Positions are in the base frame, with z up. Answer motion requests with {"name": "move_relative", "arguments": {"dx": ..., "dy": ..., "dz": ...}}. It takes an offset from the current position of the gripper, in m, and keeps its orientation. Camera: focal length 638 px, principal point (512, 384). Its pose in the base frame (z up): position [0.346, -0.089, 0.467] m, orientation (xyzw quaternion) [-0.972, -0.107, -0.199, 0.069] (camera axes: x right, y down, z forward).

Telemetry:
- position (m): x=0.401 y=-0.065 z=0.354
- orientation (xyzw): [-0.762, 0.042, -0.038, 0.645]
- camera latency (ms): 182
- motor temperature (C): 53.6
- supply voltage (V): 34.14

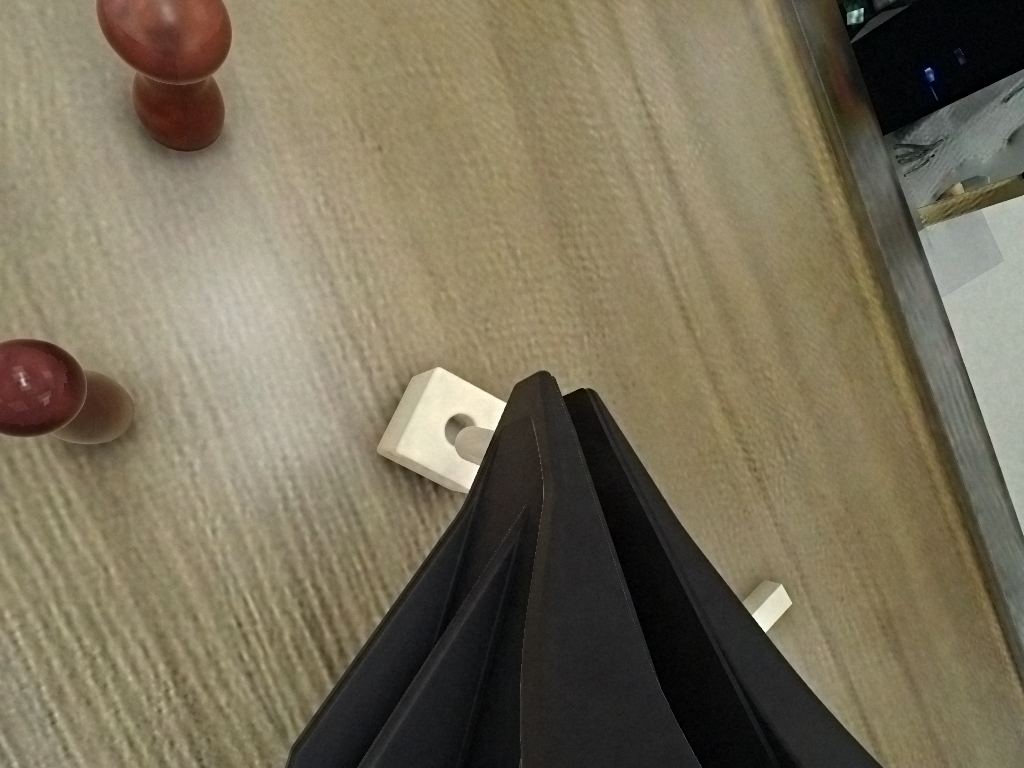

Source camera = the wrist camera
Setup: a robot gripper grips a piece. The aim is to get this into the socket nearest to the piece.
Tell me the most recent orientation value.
[-0.762, 0.042, -0.038, 0.645]

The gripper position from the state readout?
x=0.401 y=-0.065 z=0.354
